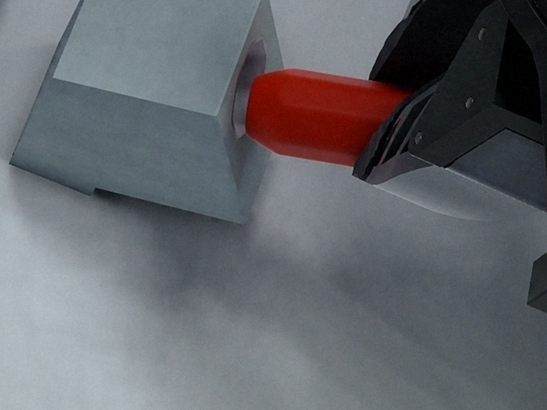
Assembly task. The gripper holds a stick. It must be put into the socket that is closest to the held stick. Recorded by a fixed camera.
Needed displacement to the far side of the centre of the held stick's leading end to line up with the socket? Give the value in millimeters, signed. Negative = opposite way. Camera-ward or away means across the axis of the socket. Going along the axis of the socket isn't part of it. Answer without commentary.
+2.3
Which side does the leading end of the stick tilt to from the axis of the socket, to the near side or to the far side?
near side
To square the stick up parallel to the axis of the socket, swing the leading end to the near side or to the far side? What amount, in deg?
far side, 7°
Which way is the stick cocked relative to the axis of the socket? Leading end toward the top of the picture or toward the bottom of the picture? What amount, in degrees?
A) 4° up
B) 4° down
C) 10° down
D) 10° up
B
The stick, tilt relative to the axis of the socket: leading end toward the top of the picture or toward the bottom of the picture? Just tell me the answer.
down
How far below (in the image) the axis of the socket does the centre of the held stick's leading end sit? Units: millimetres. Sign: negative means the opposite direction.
+3.9
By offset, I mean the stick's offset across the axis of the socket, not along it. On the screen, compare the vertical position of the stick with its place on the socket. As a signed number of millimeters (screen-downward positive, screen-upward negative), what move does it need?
-3.9 mm
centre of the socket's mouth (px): (249, 87)
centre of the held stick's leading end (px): (250, 105)
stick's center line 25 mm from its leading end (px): (363, 124)
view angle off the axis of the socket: 75°
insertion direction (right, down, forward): [-0.94, -0.23, 0.24]
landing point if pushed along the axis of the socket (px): (243, 103)
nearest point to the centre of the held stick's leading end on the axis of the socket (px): (257, 88)
